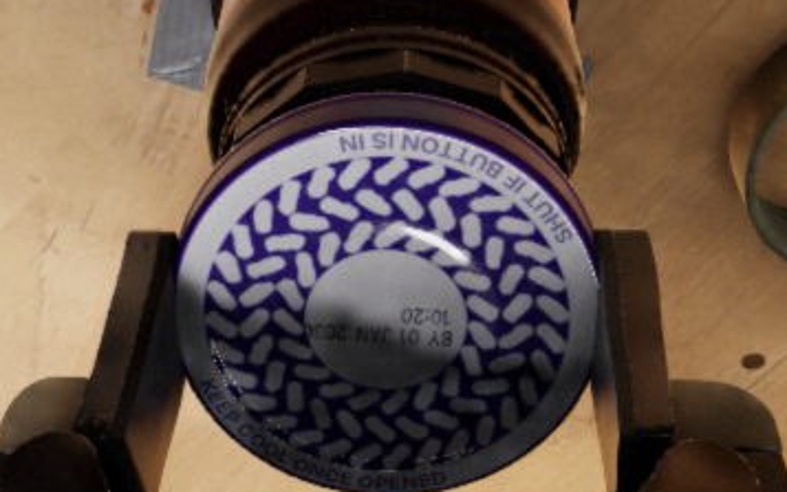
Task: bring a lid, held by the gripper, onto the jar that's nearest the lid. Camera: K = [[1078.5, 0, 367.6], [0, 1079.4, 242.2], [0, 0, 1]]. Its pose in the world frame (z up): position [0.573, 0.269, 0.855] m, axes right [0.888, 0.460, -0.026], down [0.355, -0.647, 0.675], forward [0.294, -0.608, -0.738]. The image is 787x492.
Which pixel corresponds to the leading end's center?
[386, 294]
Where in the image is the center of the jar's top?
[392, 220]
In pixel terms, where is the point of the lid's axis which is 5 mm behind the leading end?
[386, 310]
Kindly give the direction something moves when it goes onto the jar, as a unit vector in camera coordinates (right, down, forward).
[0.03, -0.67, 0.74]
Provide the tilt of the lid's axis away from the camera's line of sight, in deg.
29
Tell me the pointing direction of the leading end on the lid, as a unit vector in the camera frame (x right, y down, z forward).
[0.04, -0.45, 0.89]
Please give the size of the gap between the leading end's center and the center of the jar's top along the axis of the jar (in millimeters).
18.3
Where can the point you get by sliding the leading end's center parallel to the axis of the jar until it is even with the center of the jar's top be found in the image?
[388, 216]
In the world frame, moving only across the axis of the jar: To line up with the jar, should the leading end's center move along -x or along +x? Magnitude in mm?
0.9 mm +x
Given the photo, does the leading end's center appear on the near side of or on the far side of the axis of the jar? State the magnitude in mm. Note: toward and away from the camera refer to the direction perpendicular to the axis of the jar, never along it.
0.8 mm to the near side
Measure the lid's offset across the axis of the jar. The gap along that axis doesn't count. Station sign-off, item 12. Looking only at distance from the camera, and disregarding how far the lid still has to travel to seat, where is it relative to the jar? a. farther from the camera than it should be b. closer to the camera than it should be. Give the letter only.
b
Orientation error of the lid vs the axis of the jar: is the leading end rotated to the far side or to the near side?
far side
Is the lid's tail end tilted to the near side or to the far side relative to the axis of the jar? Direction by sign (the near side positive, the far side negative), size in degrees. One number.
16
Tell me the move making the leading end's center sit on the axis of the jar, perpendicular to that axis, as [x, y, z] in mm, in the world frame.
[0.9, -0.4, 0.0]
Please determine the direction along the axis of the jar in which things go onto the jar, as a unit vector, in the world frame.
[0.00, 0.00, -1.00]
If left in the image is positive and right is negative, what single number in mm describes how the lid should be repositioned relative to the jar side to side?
-0.6 mm
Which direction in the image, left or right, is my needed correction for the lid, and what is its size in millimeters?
Right, 0.6 mm
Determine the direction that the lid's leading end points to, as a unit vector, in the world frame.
[0.14, -0.23, -0.96]
